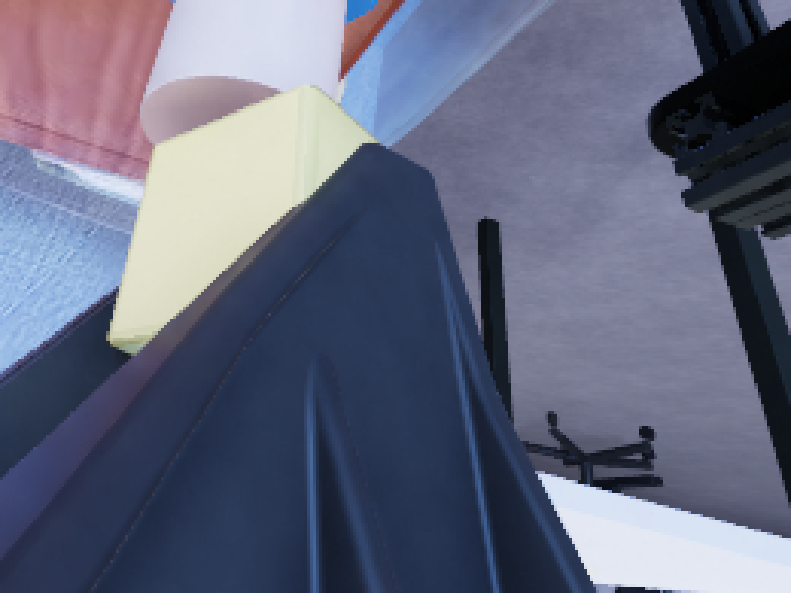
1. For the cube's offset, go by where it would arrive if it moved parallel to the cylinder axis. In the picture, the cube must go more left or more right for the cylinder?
More left

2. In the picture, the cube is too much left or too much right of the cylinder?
Too much right

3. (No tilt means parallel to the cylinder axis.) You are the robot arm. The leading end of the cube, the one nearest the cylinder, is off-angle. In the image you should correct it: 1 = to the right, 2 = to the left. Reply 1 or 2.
1
